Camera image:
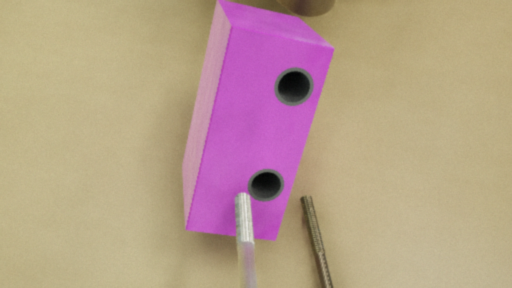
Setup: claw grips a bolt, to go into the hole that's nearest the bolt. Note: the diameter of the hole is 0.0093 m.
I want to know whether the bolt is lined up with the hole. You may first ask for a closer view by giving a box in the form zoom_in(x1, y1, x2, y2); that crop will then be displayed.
zoom_in(170, 158, 300, 288)
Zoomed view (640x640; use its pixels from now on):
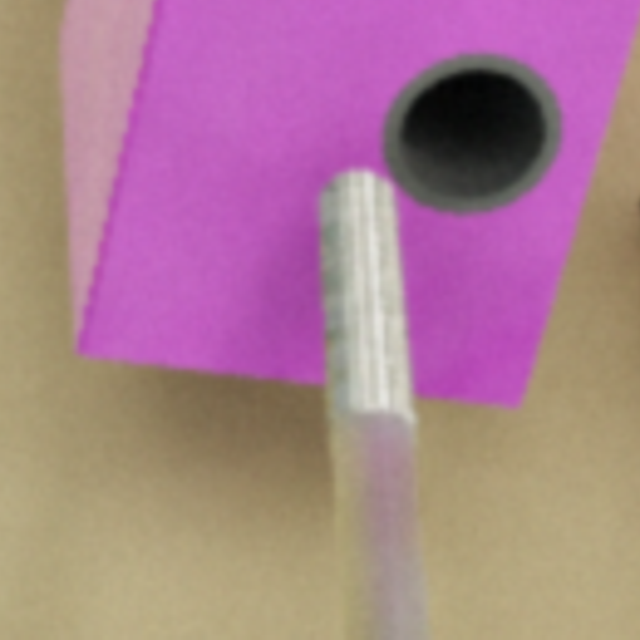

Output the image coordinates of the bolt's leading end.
(356, 197)

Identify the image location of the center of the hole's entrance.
(472, 135)

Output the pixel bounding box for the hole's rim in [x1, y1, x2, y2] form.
[399, 69, 545, 199]

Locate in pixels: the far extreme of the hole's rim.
(490, 195)

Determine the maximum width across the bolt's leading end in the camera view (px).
78 px

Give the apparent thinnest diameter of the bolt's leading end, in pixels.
66 px

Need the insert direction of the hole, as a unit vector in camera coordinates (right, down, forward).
[-0.15, -0.42, 0.90]

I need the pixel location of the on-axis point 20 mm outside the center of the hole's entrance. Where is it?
(533, 310)

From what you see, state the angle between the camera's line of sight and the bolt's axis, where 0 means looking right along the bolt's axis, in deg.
32 degrees

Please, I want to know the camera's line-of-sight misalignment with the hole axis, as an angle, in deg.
31 degrees

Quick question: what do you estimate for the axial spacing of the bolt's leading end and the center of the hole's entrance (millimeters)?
2.7 mm

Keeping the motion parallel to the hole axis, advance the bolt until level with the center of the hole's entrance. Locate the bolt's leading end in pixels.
(351, 175)

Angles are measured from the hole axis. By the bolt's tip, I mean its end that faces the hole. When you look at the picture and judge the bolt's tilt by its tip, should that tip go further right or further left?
The tip should go further left.

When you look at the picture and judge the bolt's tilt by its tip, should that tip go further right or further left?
The tip should go further left.

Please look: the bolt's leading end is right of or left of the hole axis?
left

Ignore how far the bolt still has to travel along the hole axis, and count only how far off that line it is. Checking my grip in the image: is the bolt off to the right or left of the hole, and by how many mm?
Left, 8.0 mm

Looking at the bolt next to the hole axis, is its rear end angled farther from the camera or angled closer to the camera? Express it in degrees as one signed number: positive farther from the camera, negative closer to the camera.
0
